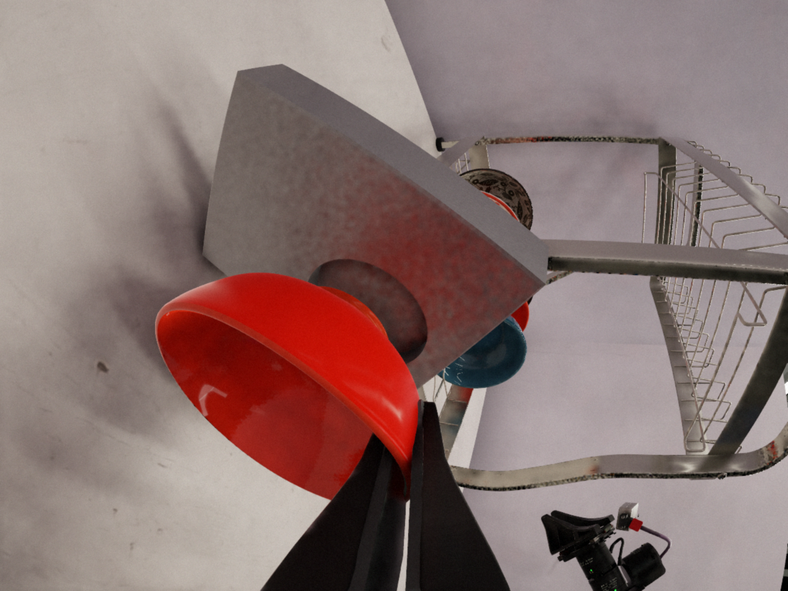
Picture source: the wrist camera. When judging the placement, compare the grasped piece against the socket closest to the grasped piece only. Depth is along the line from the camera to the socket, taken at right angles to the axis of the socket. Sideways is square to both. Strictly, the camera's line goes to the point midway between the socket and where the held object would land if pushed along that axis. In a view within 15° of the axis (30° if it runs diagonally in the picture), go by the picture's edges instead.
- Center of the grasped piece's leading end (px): [340, 330]
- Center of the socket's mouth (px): [363, 317]
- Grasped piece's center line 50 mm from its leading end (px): [277, 414]
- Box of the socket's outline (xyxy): [306, 258, 427, 366]
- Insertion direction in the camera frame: [0.39, -0.57, 0.73]

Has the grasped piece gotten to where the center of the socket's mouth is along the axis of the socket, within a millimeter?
No
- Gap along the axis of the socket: 0.94 cm
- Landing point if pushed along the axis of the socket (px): [349, 317]
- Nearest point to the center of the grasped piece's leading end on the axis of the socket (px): [353, 330]

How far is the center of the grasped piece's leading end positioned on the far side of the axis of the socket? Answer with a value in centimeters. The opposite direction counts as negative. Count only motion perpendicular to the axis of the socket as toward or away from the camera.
+0.57

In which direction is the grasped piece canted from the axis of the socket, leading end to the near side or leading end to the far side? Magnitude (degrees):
0 deg
